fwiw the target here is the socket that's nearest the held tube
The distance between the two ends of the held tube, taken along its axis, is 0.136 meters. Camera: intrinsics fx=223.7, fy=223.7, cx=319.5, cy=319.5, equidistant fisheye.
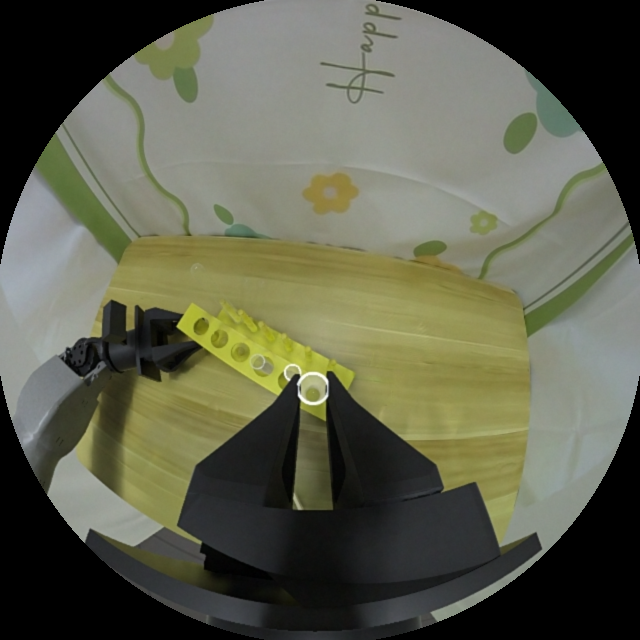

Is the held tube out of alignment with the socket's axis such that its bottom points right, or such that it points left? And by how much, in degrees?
Left, 1 deg
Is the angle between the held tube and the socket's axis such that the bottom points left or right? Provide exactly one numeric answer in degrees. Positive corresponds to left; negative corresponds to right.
1
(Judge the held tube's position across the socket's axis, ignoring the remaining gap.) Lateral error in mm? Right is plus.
-2.4 mm
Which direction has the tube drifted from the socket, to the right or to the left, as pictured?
It has drifted to the left.
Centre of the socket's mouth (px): [315, 395]
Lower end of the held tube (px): [312, 395]
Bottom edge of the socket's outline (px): [315, 406]
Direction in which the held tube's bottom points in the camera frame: [-0.03, 0.35, 0.94]
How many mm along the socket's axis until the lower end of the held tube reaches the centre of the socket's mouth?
Unclear from nearly end-on: about 0 to 15 mm. A look from the side would settle it.
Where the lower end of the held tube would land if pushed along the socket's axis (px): [312, 395]
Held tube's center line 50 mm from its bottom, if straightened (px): [312, 394]
